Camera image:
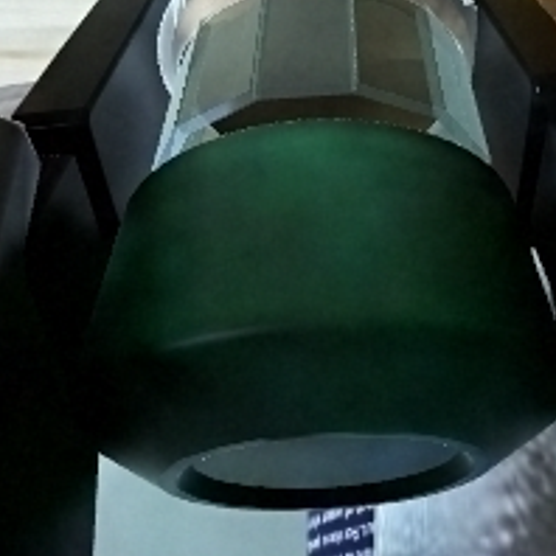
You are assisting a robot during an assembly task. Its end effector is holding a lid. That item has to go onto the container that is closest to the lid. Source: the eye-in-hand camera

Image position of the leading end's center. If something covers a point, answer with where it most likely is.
(322, 237)
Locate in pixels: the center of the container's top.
(322, 194)
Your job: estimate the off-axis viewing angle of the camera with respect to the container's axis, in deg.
58.8
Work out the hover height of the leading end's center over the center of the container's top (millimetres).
3
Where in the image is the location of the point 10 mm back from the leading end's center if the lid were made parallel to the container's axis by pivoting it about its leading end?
(321, 343)
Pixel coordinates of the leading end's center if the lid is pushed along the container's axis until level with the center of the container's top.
(322, 213)
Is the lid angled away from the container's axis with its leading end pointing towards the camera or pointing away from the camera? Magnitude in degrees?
0.0°
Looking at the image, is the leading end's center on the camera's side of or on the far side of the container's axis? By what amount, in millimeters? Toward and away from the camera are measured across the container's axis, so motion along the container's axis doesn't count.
4 mm to the far side
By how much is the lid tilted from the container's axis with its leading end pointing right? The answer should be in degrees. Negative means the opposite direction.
-1.3
